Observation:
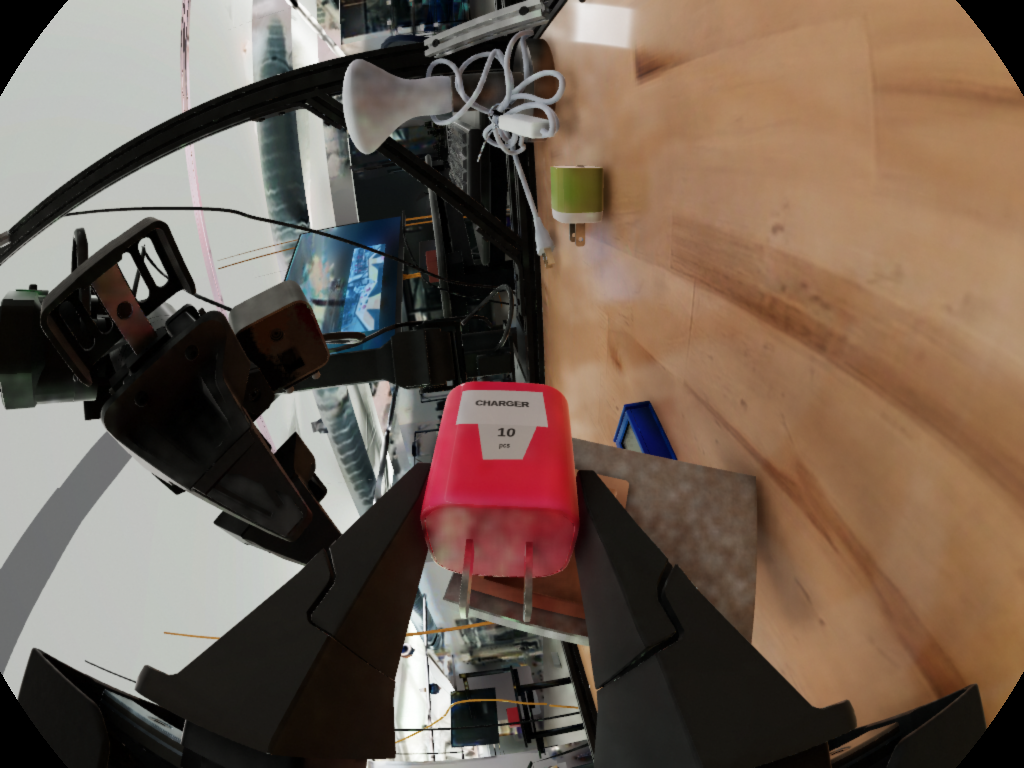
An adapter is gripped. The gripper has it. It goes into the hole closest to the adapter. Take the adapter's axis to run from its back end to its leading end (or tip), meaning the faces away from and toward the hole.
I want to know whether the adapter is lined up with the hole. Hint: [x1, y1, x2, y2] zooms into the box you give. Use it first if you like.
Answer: [380, 370, 720, 710]
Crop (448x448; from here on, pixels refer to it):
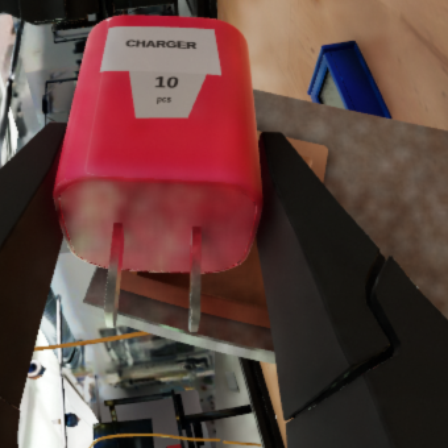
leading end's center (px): (162, 193)
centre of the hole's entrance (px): (227, 214)
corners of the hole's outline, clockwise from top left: (179, 126), (312, 157), (281, 311), (129, 272)
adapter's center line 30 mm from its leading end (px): (162, 97)
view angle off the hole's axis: 20 degrees
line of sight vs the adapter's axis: 33 degrees
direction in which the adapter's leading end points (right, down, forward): [-0.01, 0.78, 0.62]
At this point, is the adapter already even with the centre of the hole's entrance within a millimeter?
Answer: no
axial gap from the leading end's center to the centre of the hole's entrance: 0.010 m
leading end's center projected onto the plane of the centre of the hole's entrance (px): (164, 209)
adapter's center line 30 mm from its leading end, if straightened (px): (158, 124)
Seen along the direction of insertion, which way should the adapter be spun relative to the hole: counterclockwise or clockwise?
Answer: It should be spun clockwise.
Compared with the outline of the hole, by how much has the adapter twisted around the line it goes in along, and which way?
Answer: Anticlockwise, 15°.
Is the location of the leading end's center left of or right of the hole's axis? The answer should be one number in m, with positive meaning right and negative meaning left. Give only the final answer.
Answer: -0.014
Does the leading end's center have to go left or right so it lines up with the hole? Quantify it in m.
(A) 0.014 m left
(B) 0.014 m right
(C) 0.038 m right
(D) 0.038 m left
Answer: B
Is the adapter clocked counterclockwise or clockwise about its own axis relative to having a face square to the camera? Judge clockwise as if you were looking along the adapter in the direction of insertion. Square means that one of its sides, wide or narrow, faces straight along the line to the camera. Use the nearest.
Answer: clockwise
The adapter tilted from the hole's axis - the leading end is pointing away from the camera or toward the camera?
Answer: toward
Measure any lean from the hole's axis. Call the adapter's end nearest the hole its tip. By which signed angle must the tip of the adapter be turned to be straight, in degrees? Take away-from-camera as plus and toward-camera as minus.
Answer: +11°
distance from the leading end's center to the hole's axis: 0.014 m
